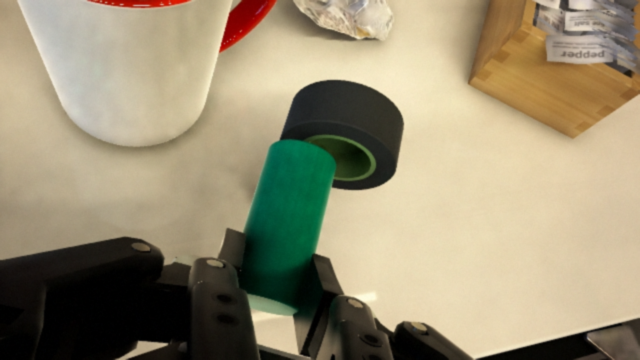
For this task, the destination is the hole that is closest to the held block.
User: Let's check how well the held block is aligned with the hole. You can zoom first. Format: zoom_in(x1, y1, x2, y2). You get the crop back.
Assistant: zoom_in(160, 90, 430, 360)
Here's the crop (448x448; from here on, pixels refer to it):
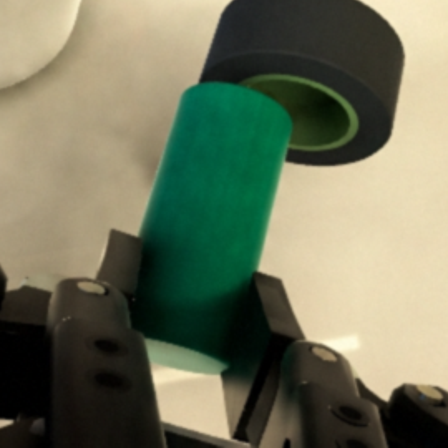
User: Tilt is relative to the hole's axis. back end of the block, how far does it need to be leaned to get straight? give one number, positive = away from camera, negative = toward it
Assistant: -4°
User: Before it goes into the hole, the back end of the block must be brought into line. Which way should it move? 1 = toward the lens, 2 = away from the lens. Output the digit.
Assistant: 1
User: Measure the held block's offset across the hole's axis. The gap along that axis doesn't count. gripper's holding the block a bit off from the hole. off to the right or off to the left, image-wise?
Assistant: to the left
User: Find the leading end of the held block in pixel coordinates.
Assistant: (236,112)
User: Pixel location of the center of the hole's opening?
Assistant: (292,114)
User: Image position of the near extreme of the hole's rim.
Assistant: (303,83)
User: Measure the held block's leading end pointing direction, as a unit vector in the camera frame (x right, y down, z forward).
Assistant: [0.22, -0.87, 0.44]
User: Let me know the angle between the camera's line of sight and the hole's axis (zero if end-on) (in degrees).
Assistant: 58°
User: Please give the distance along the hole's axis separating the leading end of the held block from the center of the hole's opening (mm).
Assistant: 5.2 mm
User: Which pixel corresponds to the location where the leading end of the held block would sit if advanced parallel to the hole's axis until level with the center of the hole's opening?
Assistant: (241,95)
